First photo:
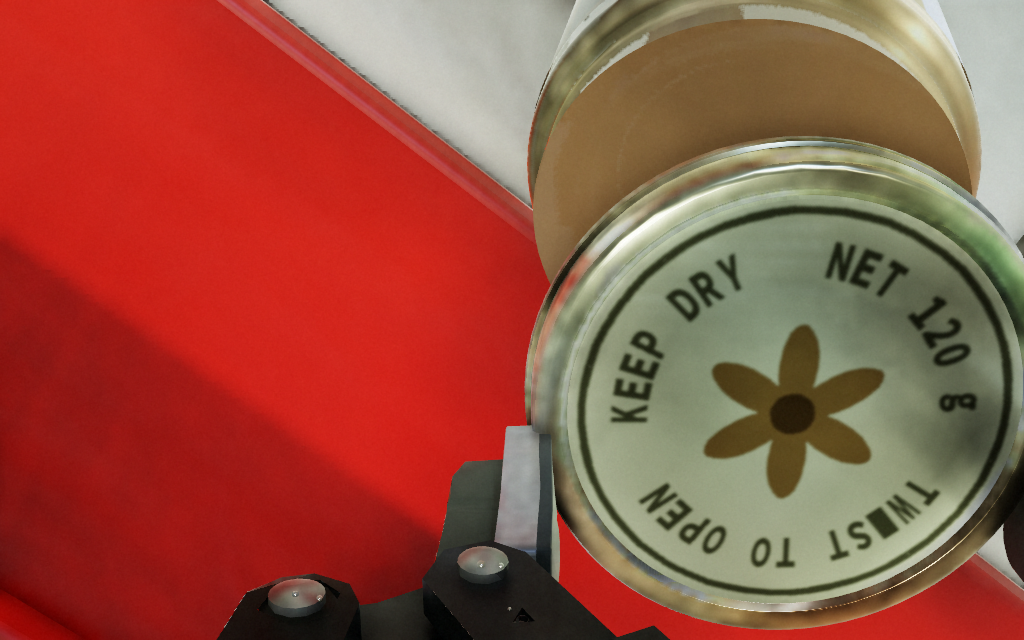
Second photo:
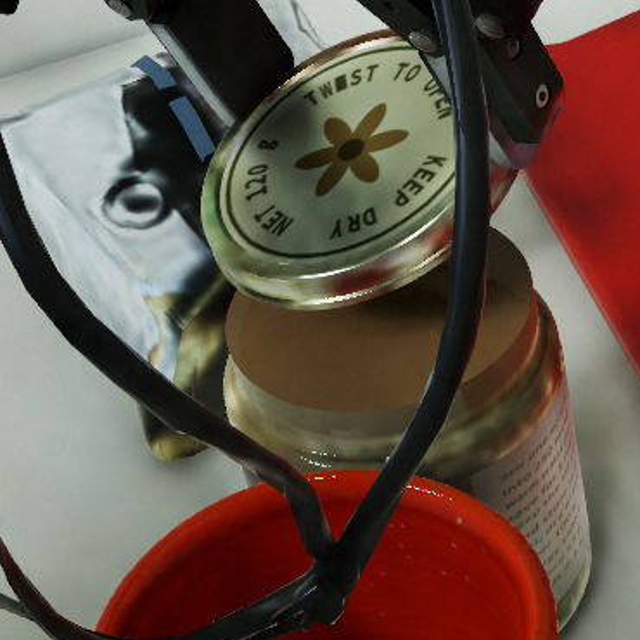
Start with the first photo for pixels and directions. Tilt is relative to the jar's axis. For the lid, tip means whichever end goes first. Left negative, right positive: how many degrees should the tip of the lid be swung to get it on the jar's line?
10°
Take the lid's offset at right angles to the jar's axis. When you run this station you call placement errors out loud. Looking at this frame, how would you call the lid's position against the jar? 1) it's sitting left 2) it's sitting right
2
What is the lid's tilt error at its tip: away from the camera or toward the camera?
The tip is off by 13° away from the camera.
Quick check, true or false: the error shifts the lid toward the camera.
False
